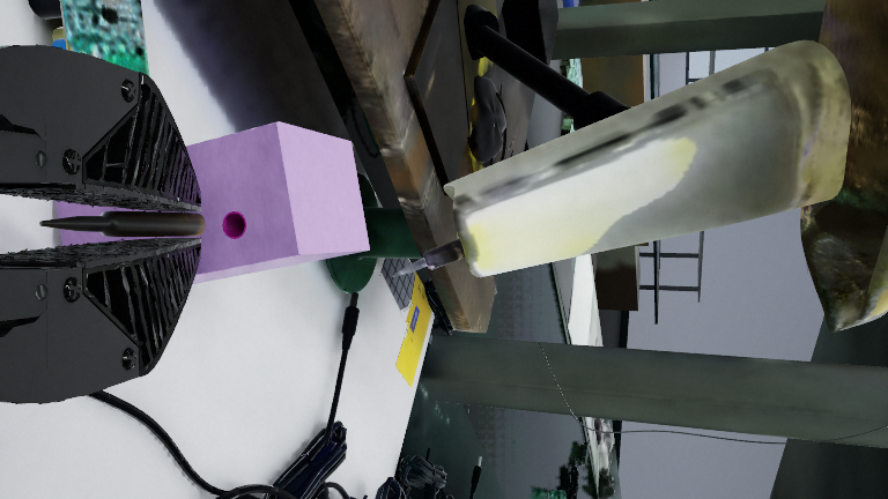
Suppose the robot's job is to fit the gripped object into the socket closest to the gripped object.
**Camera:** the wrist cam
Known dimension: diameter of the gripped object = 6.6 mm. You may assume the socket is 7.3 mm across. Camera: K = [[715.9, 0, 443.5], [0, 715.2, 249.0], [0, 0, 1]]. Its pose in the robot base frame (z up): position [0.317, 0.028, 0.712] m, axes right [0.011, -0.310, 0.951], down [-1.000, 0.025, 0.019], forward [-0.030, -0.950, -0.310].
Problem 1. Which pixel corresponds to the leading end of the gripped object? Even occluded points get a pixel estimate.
[197, 224]
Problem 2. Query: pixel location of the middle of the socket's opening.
[234, 225]
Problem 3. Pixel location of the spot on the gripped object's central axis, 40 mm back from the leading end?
[60, 223]
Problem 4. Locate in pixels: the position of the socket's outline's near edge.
[244, 225]
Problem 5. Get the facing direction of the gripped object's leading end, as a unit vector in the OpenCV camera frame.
[0.52, -0.02, 0.85]
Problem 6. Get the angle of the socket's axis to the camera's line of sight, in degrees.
34 deg
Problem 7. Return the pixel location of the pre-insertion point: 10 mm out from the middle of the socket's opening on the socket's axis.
[214, 224]
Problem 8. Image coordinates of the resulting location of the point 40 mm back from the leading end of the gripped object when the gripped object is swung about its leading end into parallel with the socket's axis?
[88, 223]
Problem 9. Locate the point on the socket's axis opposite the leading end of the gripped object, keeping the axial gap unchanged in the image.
[203, 224]
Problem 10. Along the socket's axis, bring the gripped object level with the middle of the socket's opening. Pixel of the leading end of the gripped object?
[228, 224]
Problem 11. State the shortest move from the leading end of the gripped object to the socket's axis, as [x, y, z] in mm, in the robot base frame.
[-0.1, 0.0, 2.0]
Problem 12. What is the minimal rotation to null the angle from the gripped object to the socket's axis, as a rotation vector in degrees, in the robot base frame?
[13, 0, 0]
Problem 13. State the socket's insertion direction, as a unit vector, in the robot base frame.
[0.00, -1.00, 0.00]
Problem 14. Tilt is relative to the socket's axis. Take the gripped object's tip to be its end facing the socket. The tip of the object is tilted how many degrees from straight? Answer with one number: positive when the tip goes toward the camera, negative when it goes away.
+13°
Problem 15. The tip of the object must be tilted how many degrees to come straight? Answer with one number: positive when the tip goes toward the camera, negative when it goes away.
-13°
